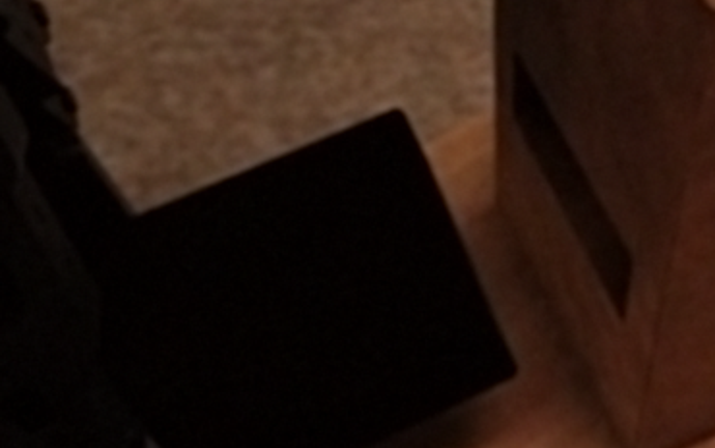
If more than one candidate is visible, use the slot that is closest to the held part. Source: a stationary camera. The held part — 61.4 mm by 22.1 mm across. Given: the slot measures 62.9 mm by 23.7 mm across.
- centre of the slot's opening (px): (566, 181)
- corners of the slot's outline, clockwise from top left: (513, 45), (633, 259), (624, 325), (512, 117)
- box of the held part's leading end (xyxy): [399, 102, 522, 376]
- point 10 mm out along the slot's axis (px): (523, 194)
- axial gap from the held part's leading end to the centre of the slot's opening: 25 mm
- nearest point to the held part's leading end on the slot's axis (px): (455, 215)
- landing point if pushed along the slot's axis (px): (569, 200)

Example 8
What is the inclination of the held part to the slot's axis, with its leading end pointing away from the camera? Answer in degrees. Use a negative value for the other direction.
-12

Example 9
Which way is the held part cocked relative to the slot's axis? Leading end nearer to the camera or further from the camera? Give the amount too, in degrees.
12° nearer

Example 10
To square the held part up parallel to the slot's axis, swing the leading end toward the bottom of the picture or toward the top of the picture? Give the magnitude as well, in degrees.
7° down

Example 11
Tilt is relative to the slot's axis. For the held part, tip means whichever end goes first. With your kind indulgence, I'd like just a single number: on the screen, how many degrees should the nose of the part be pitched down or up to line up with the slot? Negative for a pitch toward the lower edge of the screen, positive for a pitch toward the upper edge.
-7°

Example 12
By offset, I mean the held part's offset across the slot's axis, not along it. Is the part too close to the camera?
No.
